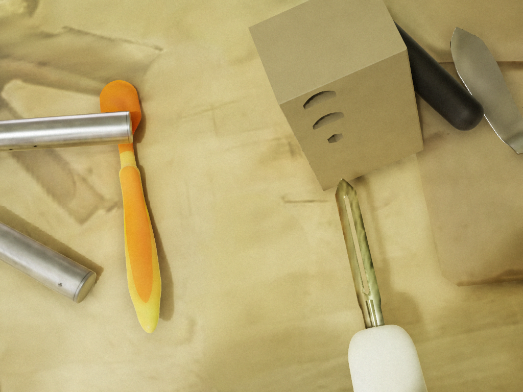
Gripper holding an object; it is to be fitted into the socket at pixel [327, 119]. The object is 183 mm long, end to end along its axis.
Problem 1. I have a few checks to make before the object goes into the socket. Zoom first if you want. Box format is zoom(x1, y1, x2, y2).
zoom(260, 80, 430, 250)
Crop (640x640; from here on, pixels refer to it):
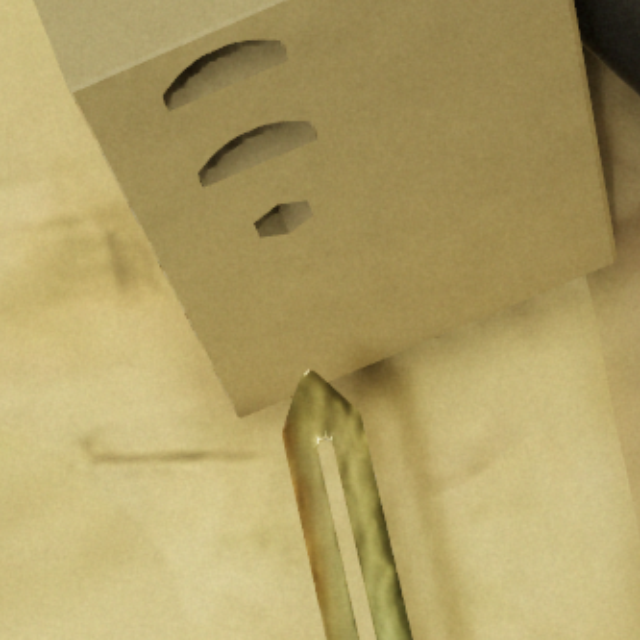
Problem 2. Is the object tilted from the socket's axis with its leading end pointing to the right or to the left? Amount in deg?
right, 9.4 degrees
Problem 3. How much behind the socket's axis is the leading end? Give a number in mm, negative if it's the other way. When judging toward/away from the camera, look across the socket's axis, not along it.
6.9
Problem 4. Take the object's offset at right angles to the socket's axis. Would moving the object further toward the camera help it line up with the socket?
Yes
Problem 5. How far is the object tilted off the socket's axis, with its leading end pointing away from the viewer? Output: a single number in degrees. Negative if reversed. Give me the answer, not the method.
-1.6
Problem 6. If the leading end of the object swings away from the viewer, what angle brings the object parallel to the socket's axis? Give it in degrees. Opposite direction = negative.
1.6
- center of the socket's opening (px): (254, 147)
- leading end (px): (308, 371)
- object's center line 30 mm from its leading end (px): (359, 603)
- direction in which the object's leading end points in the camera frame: [-0.16, -0.91, 0.39]
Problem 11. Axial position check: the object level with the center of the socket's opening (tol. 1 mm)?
no
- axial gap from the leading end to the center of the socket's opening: 27.3 mm
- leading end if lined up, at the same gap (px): (333, 333)
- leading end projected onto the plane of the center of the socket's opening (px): (231, 187)
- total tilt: 9.5 degrees
